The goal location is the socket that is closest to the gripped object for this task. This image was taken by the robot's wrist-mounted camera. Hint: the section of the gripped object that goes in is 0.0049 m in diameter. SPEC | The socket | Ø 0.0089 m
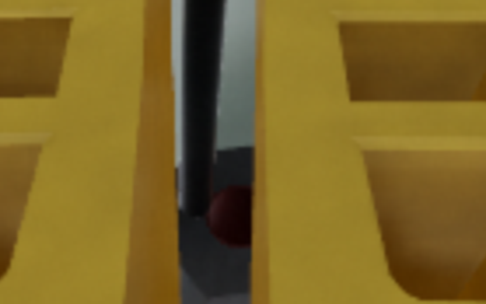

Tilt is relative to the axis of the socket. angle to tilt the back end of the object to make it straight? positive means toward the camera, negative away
+6.1°
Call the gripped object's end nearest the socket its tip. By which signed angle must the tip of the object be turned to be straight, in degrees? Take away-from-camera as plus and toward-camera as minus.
+6.1°
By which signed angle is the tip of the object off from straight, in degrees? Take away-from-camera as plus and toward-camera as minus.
-6.1°
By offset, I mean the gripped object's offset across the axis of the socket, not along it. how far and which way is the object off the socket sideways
6.3 mm left
